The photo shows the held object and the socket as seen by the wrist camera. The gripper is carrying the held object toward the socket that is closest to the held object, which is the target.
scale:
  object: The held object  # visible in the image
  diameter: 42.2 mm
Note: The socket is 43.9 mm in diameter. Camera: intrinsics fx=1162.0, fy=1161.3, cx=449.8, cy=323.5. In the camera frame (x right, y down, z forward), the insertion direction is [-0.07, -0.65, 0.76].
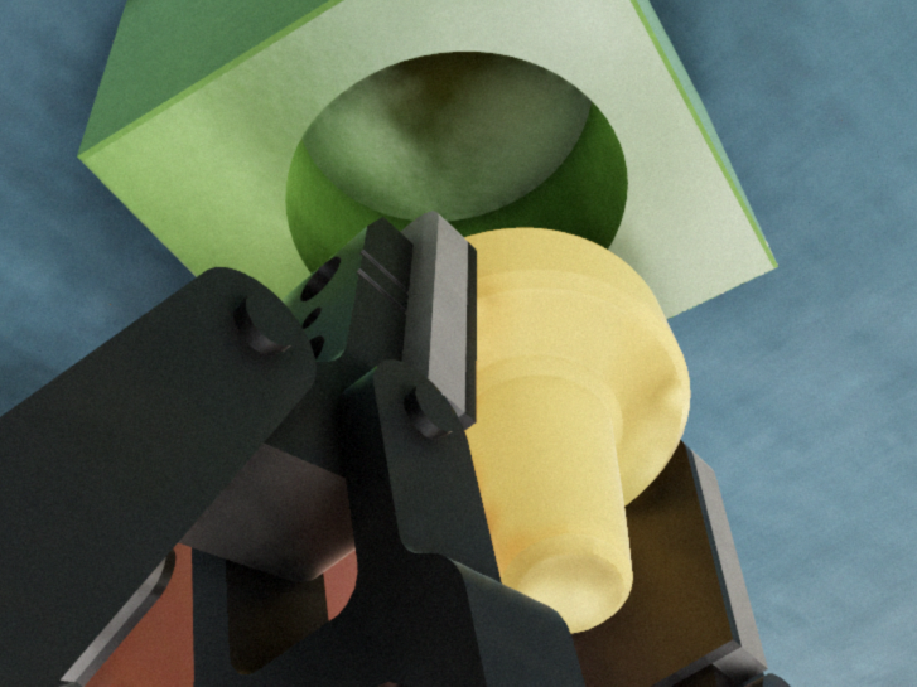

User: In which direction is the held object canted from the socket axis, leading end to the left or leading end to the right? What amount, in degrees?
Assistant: 0 deg

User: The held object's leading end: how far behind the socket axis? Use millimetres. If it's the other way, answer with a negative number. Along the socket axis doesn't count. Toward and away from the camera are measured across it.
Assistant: 22.0

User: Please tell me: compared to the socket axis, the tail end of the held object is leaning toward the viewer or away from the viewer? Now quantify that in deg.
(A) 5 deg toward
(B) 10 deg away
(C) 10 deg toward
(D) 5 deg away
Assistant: C

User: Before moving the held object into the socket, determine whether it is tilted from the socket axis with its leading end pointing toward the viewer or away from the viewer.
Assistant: away

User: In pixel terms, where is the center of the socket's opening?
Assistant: (457, 206)

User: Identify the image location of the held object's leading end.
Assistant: (515, 363)

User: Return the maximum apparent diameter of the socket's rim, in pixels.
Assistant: 343 px

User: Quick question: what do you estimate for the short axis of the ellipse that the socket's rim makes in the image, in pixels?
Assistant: 279 px

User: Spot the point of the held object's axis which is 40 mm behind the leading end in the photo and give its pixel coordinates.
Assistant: (548, 567)

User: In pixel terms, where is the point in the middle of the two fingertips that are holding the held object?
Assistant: (521, 407)

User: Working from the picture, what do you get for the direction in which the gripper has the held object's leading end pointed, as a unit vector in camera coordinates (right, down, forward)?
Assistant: [-0.04, -0.52, 0.85]

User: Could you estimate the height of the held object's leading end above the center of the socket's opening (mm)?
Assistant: 7.2 mm

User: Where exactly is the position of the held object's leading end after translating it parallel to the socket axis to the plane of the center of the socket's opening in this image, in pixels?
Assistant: (509, 328)
